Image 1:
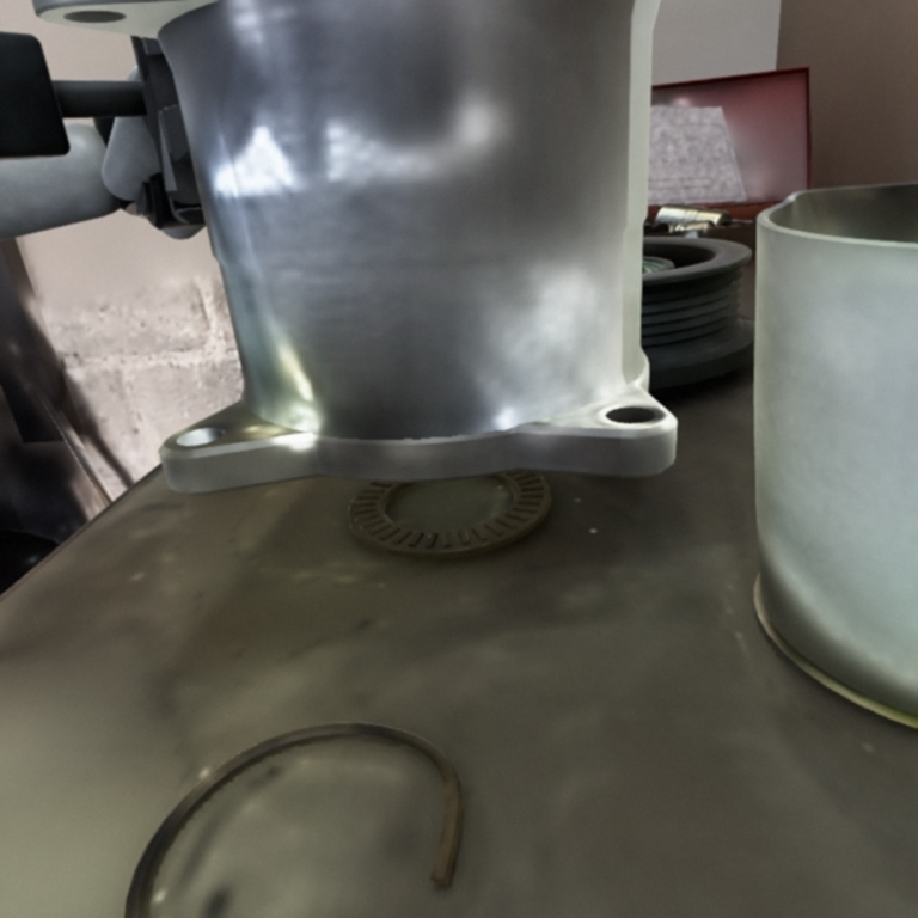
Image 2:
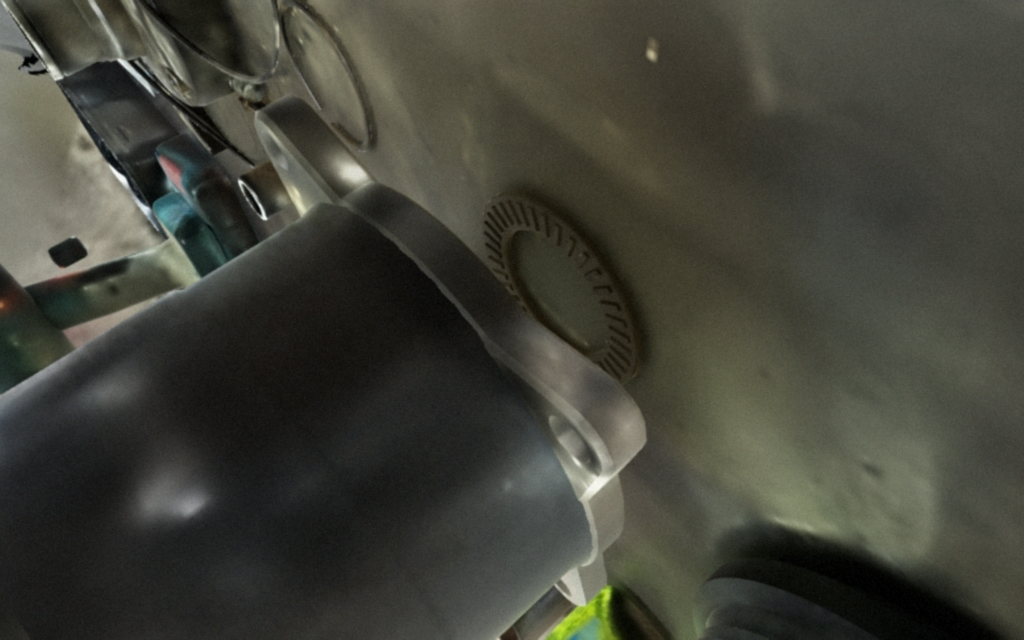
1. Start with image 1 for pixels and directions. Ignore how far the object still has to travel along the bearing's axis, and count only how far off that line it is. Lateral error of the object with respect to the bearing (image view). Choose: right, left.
Right

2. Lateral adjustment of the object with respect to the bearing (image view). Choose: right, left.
Left

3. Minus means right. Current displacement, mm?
-2.5 mm

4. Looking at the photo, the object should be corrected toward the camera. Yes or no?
No

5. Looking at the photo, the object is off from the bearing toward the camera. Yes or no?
Yes

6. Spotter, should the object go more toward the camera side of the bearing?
No
